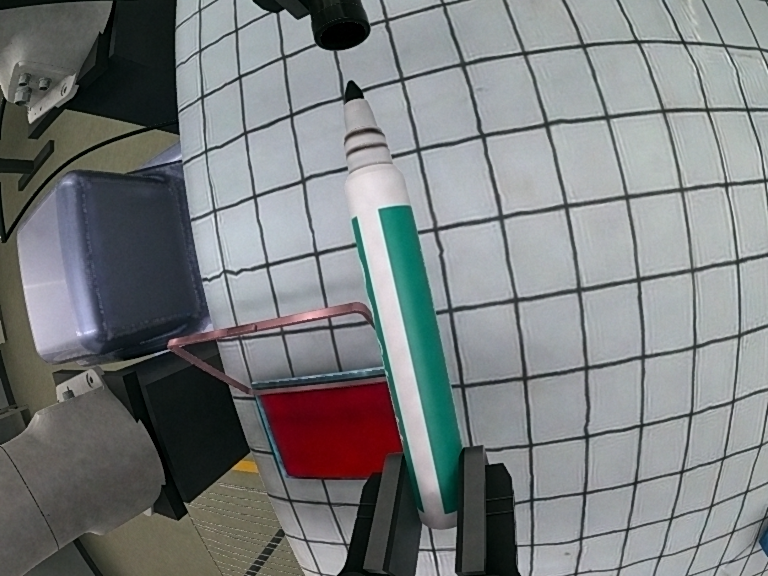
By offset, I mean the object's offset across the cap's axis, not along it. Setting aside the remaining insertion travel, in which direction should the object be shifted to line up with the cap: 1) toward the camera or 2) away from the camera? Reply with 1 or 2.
1
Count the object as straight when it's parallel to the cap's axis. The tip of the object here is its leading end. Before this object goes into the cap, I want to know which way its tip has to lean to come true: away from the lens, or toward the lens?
Toward the lens
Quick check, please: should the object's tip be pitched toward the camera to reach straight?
Yes
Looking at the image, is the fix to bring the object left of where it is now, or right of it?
The fix is to bring it right.
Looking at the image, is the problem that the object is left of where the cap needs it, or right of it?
It's left of it.
